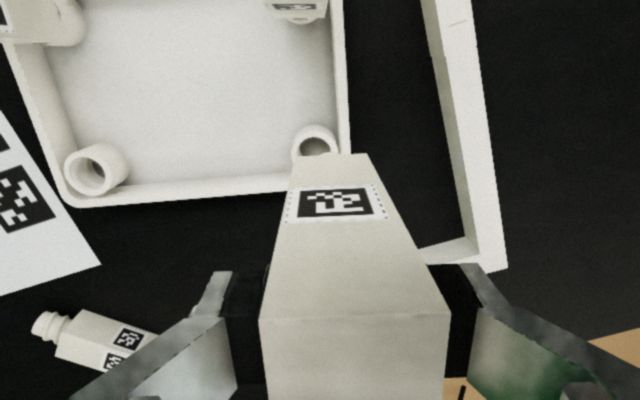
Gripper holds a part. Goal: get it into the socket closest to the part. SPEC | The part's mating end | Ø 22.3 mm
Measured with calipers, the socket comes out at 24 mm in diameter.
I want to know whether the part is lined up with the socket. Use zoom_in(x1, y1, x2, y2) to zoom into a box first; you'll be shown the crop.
zoom_in(240, 70, 410, 240)
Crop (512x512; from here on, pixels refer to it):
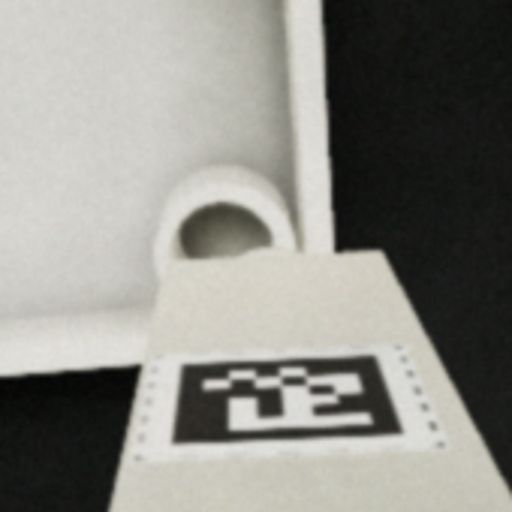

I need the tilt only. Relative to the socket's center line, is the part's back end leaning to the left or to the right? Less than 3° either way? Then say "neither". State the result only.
neither

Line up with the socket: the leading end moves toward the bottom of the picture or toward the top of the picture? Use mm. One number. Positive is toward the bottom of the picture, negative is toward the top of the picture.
+9.4

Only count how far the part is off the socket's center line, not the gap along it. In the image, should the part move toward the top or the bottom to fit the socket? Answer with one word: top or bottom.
bottom

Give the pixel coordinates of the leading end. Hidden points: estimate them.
(271, 304)

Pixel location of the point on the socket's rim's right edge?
(276, 254)

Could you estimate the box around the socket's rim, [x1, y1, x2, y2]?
[170, 202, 275, 305]

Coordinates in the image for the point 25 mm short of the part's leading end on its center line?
(277, 355)

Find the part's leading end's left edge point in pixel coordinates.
(210, 304)

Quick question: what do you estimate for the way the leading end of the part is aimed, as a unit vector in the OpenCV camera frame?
[-0.01, -0.37, 0.93]

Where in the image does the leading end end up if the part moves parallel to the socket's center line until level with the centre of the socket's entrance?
(260, 213)
